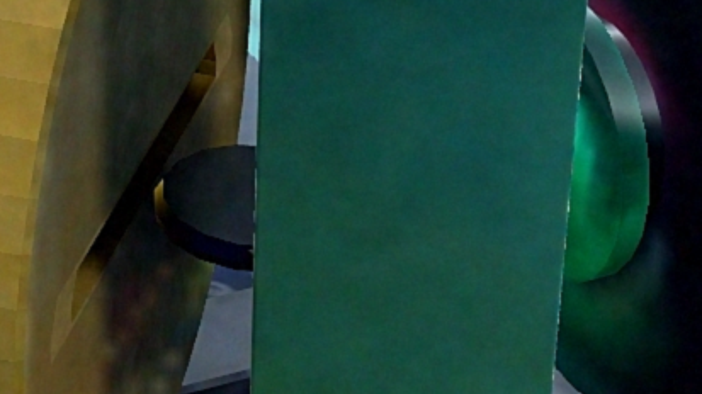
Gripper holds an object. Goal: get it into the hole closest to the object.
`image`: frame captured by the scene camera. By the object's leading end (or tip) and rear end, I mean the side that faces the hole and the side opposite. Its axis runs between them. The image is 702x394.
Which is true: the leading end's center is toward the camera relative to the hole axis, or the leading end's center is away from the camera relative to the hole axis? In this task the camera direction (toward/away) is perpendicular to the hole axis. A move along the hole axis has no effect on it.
toward

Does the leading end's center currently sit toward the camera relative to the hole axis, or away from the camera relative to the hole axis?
toward

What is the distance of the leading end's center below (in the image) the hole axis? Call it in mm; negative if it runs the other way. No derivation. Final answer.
1.4

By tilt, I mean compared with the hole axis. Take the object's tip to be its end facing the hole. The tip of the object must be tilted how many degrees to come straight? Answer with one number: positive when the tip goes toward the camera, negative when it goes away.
-7°

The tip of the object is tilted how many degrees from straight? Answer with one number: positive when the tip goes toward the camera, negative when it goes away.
+7°

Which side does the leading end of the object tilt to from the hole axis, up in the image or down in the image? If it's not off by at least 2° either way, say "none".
none
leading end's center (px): (154, 188)
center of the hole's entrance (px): (148, 171)
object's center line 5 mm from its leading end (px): (210, 198)
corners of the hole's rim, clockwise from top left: (217, 34), (215, 76), (71, 324), (71, 279)
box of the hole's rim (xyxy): [71, 34, 217, 324]
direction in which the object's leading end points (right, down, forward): [-0.98, -0.19, 0.03]
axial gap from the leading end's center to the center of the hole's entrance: 1.3 mm
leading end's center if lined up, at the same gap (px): (162, 173)
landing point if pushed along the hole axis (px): (140, 185)
